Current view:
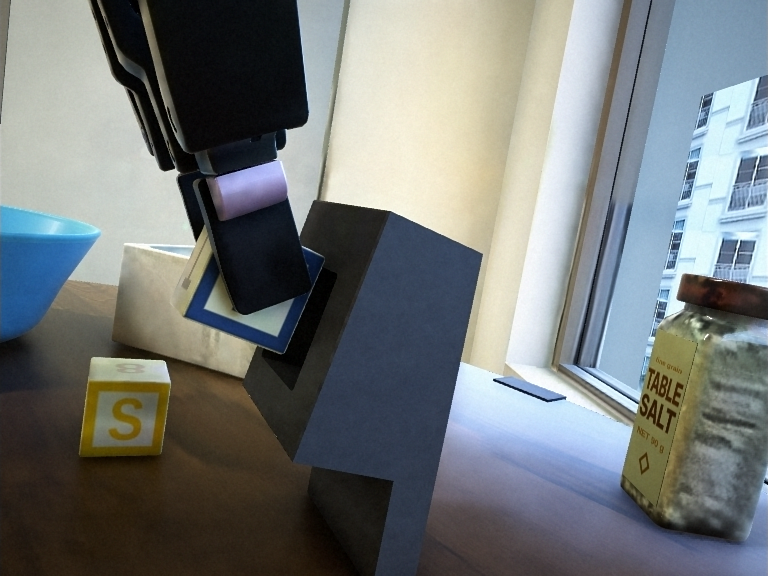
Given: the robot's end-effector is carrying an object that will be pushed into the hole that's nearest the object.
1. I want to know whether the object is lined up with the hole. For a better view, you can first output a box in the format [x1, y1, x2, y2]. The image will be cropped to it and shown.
[90, 170, 370, 450]
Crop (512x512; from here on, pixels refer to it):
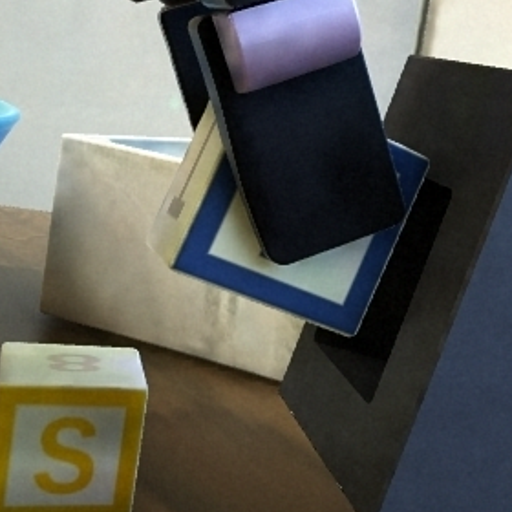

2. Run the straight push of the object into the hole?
Not yet. Tilt the object's tail end 4° down in the image, pivoting on its leading end. Roll it 5° clockwise, as seen from its tail end. Shift the object 4.8 mm down in the image and 2.0 mm toward the camera. Then slide it straight in.

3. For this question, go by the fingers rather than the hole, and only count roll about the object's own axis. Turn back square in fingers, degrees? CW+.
+5°

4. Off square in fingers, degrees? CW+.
-5°

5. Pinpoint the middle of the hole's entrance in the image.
(376, 271)

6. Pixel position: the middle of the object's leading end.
(365, 237)

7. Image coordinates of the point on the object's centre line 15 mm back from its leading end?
(284, 203)

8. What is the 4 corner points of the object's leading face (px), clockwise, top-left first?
(374, 151), (434, 160), (355, 340), (305, 305)

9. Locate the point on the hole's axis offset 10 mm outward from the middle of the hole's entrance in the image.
(321, 254)

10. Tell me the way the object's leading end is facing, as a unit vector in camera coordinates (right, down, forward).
[0.80, 0.39, 0.46]

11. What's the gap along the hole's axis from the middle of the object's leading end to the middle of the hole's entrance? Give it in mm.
3.0 mm

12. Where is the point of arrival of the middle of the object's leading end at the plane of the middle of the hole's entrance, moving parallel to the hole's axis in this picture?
(381, 243)

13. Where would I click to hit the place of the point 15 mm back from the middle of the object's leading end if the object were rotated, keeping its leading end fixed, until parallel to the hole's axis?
(281, 209)
